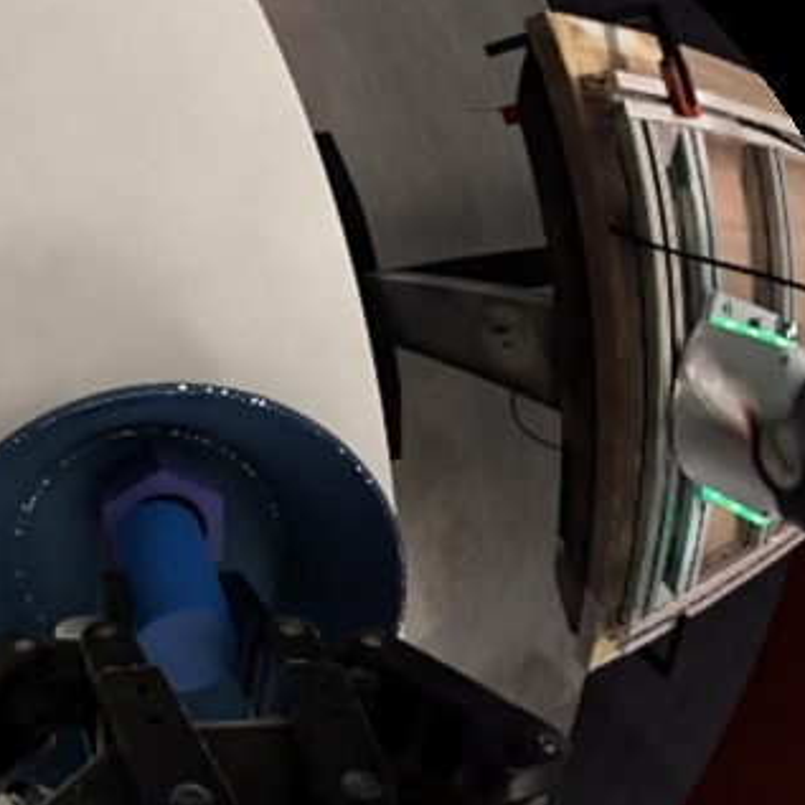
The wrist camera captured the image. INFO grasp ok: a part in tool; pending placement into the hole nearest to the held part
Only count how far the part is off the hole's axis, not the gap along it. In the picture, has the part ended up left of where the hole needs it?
Yes
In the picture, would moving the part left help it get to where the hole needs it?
No
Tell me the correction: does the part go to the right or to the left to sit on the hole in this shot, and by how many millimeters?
To the right, 2.5 millimeters
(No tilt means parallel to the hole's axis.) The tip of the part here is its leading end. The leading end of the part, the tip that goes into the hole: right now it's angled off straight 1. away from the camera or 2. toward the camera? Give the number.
2
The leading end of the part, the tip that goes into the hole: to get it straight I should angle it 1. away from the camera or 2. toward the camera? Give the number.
1
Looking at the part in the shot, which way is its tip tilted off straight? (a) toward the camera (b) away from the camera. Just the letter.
a
